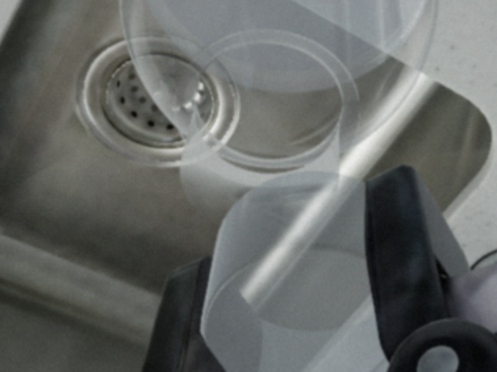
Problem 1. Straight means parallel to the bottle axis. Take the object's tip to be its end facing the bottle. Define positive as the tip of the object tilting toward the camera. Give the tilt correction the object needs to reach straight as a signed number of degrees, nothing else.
6
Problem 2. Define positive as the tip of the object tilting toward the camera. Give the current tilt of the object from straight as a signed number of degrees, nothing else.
-6
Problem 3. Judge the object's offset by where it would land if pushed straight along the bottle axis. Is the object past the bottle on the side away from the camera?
Yes
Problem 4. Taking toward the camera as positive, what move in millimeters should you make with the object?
2.9 mm
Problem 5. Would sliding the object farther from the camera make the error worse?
Yes
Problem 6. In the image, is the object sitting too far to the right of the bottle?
Yes
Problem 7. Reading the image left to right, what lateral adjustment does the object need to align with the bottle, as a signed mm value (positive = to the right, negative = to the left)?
-9.5 mm
